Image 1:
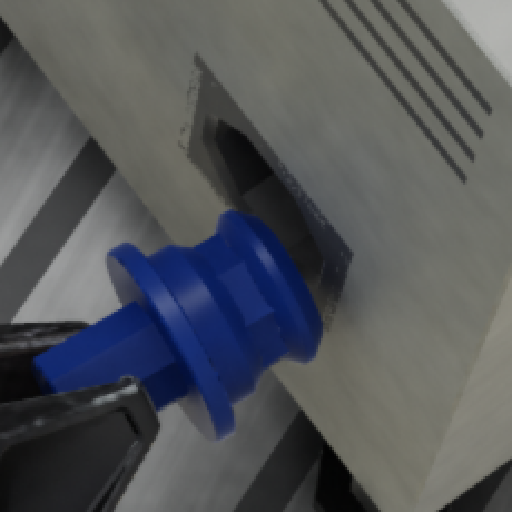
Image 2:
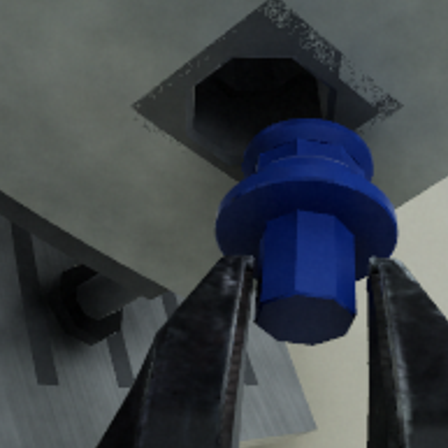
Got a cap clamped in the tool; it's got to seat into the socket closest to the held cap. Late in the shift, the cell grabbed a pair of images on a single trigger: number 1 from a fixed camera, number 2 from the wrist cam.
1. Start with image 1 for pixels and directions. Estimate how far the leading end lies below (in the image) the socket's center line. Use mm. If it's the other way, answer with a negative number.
+8.0
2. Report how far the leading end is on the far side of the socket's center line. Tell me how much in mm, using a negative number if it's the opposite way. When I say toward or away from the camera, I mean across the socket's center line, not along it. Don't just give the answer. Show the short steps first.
Image 1: leading end at (287, 275), socket at (263, 199)
Image 2: leading end at (308, 156), socket at (259, 113)
Let g be the gap along the axis, d the offset away from image 1's camera, and s the offset downward in image 1
s ≈ 8.0 mm
In image 1 it looks 2.4 mm out along the axis: 0.97 g + 0.26 d = 2.4
In image 2 it looks 6.3 mm across the axis (right is positive): -0.89 d + 0.46 s = 6.3
Solving: g = 3.3 mm, d = -2.9 mm
So: -2.9
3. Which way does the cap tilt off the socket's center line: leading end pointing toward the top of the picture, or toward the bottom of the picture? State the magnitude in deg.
down, 5 degrees
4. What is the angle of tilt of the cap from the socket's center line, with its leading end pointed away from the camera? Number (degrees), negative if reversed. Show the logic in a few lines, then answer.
Leading end at (287, 275)
20 mm back along its center line: (123, 369)
If it were straight, that would be at (133, 381)
The difference has a component of 3.6 px further from the camera
At about 2.08 px/mm, that's 3.6 / 2.08 = 1.7 mm
Its back end leans asin(1.7 / 20) = 5° that way, so its leading end points nearer to the camera
So: -5
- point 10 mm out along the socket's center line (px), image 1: (187, 250)
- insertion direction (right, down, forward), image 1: [0.80, -0.54, 0.26]
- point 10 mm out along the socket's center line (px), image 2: (263, 165)
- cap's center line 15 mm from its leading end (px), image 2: (306, 237)
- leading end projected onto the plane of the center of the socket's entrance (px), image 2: (305, 139)
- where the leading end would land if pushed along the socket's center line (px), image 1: (312, 257)
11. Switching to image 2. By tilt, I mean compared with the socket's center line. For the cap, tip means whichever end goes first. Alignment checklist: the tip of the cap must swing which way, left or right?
left
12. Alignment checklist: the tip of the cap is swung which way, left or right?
right
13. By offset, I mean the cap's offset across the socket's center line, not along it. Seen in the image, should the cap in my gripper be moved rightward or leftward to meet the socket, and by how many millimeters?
Leftward, 6.1 mm
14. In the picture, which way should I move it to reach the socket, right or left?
left
